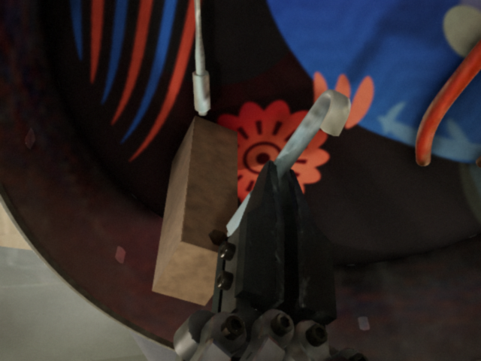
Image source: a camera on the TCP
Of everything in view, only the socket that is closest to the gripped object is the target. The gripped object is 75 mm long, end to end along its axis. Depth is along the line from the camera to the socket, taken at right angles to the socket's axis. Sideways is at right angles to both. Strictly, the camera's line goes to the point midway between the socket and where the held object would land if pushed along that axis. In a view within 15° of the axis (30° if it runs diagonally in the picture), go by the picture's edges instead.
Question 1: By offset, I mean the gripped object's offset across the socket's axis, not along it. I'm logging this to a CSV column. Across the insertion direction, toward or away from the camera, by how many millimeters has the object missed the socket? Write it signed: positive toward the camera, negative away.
5
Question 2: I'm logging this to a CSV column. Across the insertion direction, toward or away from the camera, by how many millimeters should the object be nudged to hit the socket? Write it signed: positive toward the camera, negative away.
-5
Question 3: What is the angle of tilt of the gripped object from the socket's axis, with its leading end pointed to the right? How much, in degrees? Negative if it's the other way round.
-1
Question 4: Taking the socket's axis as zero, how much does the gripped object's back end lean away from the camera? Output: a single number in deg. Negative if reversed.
+1
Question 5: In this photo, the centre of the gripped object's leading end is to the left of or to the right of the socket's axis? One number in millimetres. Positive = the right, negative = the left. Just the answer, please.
+4
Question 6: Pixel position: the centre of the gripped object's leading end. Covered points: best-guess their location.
(231, 236)
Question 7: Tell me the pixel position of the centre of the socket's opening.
(218, 238)
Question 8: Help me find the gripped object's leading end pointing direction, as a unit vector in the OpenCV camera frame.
[-0.46, 0.68, 0.57]
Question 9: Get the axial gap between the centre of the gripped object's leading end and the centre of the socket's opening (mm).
9 mm
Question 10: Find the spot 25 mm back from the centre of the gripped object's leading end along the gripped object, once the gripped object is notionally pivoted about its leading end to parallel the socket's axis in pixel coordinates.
(260, 193)
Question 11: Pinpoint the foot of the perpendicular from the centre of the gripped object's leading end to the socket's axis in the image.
(227, 224)
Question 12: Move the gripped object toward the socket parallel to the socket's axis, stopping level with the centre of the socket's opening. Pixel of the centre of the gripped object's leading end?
(222, 250)
